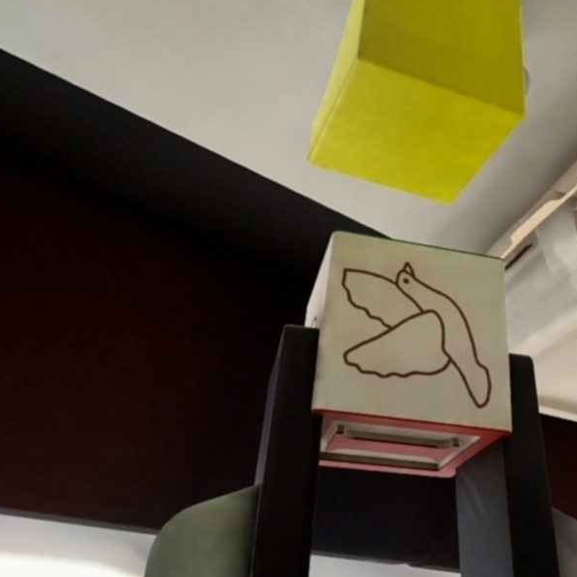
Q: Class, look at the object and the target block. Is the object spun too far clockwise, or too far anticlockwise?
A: anticlockwise

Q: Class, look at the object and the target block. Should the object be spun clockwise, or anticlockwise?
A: clockwise

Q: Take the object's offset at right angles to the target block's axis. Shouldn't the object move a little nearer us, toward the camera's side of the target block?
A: Yes

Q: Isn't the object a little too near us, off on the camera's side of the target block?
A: No
